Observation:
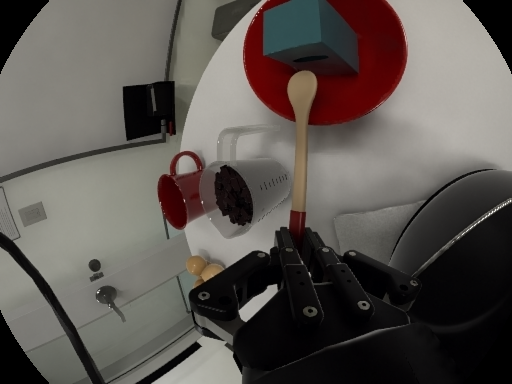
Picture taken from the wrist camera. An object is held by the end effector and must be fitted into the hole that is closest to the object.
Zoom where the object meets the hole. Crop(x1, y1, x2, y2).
crop(170, 10, 360, 200)
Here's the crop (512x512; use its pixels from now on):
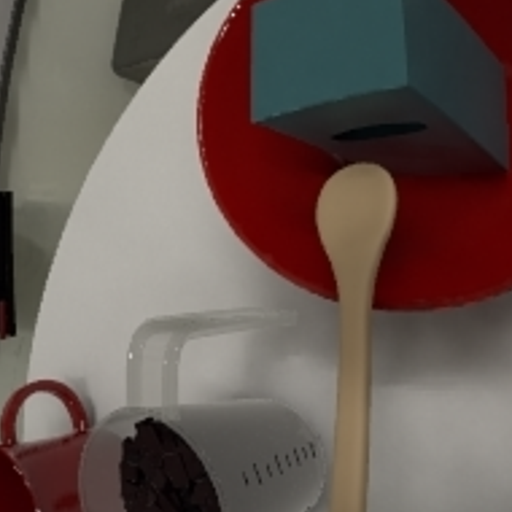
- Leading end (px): [354, 166]
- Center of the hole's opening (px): [377, 131]
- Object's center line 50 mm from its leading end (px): [355, 311]
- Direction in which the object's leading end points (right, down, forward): [0.04, -0.99, -0.12]
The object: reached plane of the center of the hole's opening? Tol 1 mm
No
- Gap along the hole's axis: 11.0 mm
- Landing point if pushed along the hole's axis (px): [353, 136]
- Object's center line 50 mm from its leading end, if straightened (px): [351, 315]
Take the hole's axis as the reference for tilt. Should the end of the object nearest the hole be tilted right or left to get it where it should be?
right
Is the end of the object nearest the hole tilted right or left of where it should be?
left
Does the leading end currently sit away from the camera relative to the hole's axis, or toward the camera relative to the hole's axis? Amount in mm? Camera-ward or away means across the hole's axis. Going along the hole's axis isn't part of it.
Unclear from this view: probably between 4.0 mm away and 15.0 mm away. A closer look or another angle would help.
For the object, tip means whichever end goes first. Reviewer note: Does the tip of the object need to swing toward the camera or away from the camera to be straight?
The tip needs to swing 13° toward the camera.
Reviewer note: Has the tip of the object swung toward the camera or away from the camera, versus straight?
The tip has swung 13° away from the camera.
